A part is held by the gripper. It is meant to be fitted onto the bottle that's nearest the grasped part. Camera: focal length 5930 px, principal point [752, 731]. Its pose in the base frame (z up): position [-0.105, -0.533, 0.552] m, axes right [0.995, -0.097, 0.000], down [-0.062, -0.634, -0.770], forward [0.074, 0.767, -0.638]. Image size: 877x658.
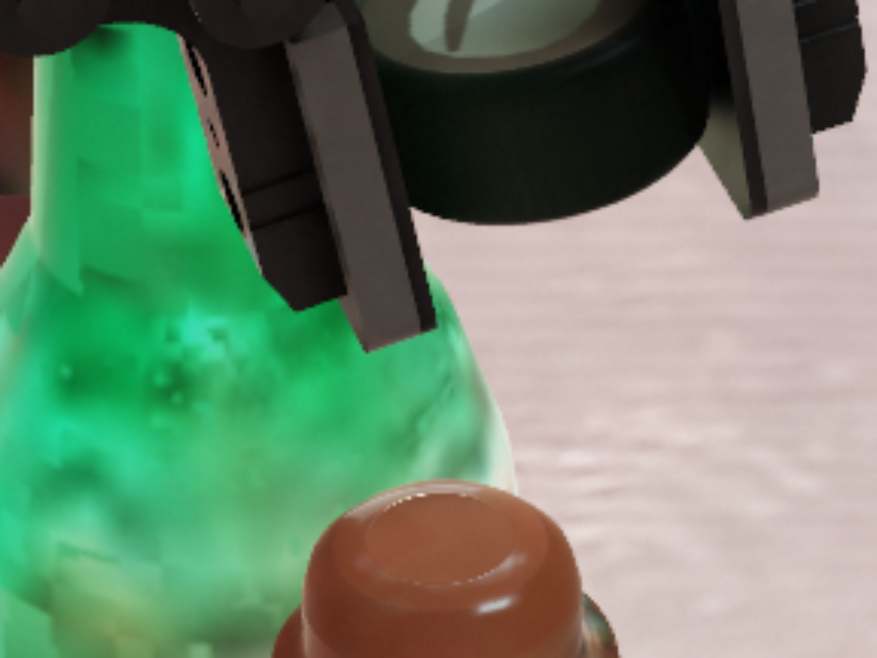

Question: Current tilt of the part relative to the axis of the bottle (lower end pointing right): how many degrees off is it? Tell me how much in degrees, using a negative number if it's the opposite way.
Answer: 10

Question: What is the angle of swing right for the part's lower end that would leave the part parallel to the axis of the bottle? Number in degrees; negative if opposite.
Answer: -10

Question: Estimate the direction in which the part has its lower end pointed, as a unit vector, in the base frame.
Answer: [0.16, -0.05, -0.99]

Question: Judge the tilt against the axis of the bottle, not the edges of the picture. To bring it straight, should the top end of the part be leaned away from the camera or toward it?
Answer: Lean it 3 degrees toward the camera.

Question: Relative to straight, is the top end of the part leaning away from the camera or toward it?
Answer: It leans 3 degrees away from the camera.

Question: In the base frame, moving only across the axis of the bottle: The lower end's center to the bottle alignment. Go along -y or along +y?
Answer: -y

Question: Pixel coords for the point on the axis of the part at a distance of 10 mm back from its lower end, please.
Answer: [522, 50]

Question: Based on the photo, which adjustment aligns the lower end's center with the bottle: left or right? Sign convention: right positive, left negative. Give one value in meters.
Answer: -0.011

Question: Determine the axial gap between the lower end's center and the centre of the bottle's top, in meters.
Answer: 0.036

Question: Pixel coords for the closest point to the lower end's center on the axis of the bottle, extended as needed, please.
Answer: [425, 213]

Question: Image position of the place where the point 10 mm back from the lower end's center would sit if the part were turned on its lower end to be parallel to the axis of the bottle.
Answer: [541, 51]

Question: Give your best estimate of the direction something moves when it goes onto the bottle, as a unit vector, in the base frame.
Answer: [0.00, 0.00, -1.00]

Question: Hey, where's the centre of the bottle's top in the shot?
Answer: [439, 538]

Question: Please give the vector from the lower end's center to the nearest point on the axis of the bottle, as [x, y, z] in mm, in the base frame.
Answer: [-11.2, -9.8, 0.0]

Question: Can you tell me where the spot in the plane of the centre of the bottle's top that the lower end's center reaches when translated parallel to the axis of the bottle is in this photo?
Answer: [552, 467]

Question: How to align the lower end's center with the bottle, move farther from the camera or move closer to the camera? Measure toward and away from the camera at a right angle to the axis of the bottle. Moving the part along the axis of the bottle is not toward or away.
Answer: Closer

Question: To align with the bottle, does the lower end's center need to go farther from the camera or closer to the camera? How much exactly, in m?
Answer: 0.010 m closer

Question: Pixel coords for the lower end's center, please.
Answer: [543, 145]
